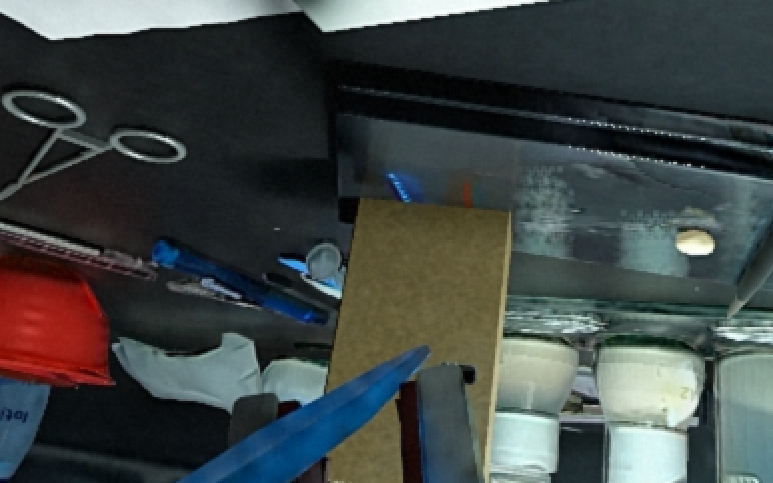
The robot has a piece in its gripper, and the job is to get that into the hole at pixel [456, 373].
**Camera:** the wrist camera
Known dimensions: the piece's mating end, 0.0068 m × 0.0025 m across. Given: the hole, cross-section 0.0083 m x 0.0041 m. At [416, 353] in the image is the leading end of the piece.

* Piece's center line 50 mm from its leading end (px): [383, 375]
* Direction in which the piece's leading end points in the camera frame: [0.08, 0.20, 0.98]
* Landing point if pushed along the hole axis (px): [423, 360]
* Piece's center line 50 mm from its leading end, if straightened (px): [377, 307]

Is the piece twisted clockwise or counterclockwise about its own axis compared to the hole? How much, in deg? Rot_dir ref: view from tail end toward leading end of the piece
Counterclockwise, 27 degrees

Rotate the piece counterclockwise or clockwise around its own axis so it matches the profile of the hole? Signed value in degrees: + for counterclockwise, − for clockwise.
-27

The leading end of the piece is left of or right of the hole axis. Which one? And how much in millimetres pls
Left, 8 mm

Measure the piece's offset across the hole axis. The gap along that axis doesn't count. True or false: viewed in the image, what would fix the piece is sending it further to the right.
True

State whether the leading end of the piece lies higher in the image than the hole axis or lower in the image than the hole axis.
Higher

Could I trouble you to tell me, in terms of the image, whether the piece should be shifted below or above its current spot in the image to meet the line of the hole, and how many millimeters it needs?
Below, 3 mm

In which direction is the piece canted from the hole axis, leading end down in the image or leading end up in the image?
Up

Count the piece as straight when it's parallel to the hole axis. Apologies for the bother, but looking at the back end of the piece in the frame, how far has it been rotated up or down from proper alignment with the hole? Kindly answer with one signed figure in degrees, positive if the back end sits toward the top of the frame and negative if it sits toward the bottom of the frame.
-12°
